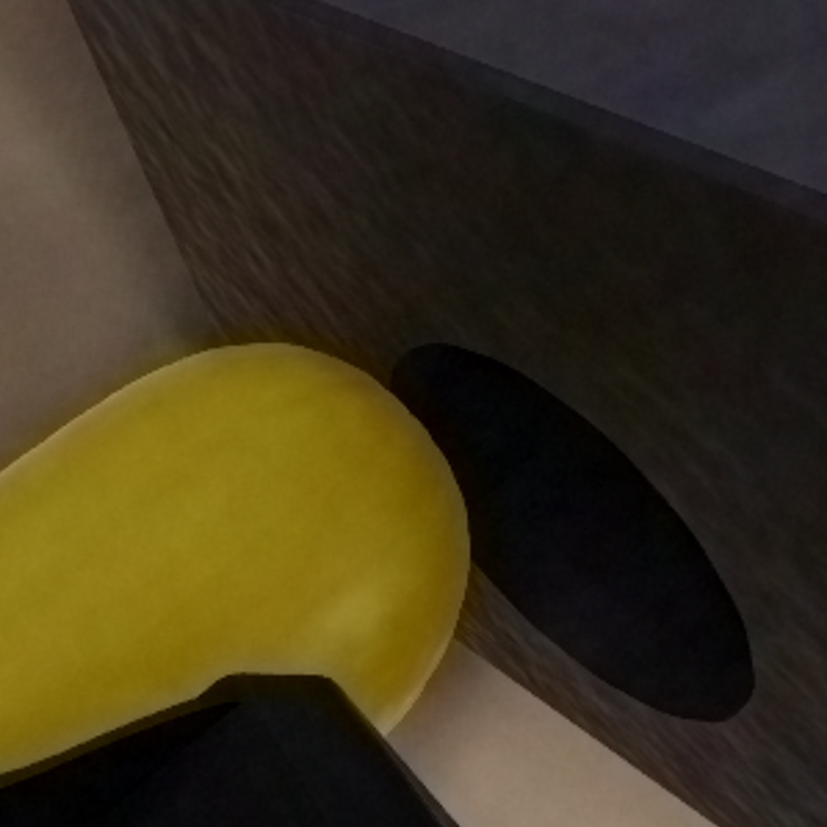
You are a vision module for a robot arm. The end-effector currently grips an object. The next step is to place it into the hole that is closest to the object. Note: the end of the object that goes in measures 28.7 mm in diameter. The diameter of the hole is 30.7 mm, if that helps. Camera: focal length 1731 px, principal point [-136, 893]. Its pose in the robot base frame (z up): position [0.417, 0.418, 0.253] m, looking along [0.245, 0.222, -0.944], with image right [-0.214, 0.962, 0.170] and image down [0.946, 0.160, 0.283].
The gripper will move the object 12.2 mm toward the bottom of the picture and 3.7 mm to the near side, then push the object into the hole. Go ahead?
No. Swing the object's rear end 3.7° to the near side, pivoting on its leading end. Then make that move, and push it straight in.

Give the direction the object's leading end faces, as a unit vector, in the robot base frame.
[-0.81, 0.58, 0.05]

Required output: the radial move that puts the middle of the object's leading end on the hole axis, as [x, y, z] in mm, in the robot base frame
[6.0, 7.8, 8.0]

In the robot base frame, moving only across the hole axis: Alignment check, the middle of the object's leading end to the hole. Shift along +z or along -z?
+z

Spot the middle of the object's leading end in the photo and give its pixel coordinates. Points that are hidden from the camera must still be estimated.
[404, 423]

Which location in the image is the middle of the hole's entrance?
[559, 538]

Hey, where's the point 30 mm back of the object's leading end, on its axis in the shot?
[61, 729]

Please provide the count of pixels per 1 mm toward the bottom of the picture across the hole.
15.8

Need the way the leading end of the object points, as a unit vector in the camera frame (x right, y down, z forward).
[0.74, -0.66, -0.12]

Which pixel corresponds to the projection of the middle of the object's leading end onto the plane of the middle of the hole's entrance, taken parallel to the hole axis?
[417, 412]

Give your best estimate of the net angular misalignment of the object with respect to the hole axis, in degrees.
3.8°
